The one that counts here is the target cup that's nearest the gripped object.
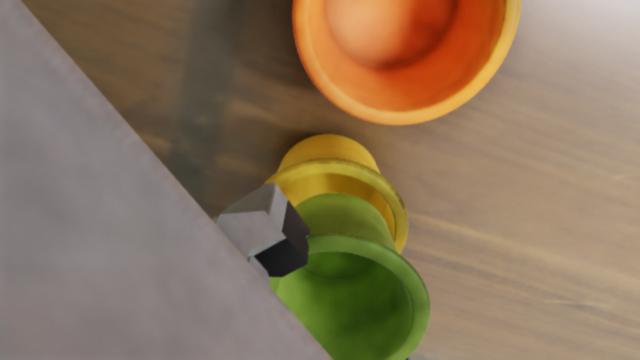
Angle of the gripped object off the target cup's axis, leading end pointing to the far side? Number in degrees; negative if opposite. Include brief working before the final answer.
If it were straight, the gripped object would be seen about 37° from end-on
It's seen about 33° from end-on
Its back end leans 37 - 33 = 4° to the near side, so its leading end points to the far side
Answer: +4

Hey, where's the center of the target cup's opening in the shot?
[327, 233]

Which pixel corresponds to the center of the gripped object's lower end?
[334, 238]

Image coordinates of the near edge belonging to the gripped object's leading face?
[334, 190]

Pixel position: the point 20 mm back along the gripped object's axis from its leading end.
[333, 276]

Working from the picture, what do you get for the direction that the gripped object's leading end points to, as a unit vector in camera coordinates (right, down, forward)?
[0.04, -0.43, 0.90]

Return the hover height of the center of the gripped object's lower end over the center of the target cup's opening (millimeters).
3.3 mm

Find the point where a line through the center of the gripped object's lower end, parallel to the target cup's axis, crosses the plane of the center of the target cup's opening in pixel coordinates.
[334, 232]

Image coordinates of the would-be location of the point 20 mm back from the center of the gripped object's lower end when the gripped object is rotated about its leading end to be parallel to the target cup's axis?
[334, 279]
